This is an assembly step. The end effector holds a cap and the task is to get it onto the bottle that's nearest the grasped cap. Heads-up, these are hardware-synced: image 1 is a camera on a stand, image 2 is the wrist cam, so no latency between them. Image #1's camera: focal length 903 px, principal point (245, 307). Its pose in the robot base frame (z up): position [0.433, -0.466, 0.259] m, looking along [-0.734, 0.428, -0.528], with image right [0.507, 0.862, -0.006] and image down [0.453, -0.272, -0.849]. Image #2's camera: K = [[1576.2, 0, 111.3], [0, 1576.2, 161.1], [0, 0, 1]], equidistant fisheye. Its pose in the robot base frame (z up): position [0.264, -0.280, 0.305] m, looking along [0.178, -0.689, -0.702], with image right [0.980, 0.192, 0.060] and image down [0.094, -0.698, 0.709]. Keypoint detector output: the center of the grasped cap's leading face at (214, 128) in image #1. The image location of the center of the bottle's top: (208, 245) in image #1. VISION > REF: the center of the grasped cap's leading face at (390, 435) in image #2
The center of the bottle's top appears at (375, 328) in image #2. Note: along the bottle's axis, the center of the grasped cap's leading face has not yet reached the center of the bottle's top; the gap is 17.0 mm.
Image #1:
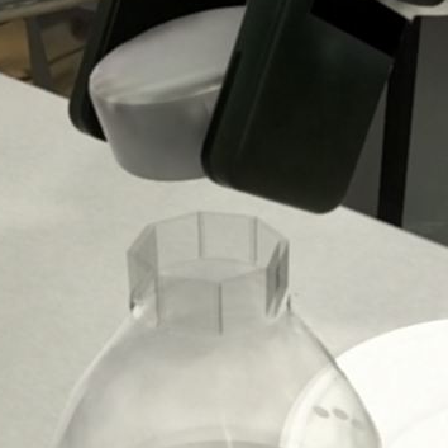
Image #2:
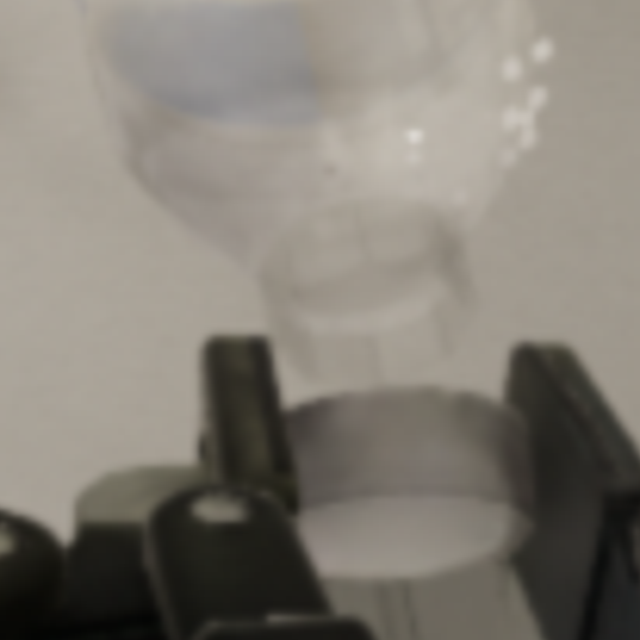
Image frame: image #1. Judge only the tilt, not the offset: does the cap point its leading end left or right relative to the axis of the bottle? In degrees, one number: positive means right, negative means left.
14
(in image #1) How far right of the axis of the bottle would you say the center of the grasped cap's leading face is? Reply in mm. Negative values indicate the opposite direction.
1.3
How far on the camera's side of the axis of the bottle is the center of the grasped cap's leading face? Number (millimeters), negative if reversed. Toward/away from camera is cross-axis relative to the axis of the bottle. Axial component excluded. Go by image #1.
-3.2
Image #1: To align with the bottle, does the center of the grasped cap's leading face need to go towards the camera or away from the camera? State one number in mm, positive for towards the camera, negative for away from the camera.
3.2
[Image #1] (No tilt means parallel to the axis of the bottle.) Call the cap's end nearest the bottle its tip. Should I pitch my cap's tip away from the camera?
No.
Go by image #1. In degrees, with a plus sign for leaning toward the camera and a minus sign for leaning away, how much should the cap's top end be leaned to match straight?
-5°
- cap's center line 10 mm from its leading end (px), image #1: (195, 63)
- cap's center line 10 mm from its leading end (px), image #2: (394, 525)
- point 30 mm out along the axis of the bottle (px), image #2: (422, 553)
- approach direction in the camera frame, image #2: [-0.06, -0.71, 0.70]
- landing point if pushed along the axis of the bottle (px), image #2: (364, 311)
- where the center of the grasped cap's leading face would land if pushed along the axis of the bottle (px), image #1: (217, 235)
